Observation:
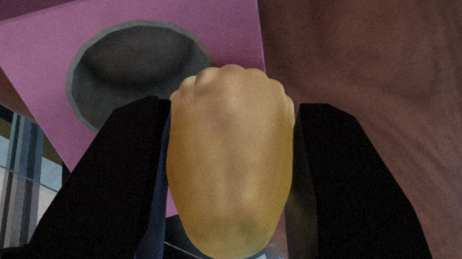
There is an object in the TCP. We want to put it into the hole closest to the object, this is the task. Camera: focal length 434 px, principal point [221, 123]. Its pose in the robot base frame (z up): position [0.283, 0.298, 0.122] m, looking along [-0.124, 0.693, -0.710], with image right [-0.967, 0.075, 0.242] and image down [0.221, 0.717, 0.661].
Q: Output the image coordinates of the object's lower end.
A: [228, 117]

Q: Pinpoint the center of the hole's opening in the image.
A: [144, 88]

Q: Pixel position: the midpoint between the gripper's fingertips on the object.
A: [230, 132]

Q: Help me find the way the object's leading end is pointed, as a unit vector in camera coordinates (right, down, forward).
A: [0.01, -0.63, 0.77]

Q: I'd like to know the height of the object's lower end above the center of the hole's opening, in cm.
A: 0.6 cm

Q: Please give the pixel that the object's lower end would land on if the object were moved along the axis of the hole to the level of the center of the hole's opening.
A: [223, 102]

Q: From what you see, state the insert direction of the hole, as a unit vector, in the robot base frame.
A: [0.00, 0.00, -1.00]

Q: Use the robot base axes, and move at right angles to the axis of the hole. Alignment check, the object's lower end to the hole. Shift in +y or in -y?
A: -y

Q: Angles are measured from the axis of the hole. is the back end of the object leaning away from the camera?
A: no

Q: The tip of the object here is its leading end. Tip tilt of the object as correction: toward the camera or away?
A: As correction, the tip should be tilted 6.1° toward the camera.

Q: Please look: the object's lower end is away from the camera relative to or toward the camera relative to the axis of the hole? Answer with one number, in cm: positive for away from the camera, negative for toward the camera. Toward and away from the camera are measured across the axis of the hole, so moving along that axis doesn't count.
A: 1.1

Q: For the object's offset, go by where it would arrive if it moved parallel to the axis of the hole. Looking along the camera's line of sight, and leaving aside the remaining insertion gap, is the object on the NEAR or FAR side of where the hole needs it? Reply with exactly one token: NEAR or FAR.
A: FAR

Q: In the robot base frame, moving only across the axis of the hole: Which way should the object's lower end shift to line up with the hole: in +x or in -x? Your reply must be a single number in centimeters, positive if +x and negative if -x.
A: 1.8

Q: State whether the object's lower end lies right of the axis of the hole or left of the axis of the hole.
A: right

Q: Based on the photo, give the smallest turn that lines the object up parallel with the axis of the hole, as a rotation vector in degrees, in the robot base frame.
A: [-5, -15, 0]

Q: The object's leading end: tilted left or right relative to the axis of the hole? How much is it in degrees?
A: right, 14.0 degrees
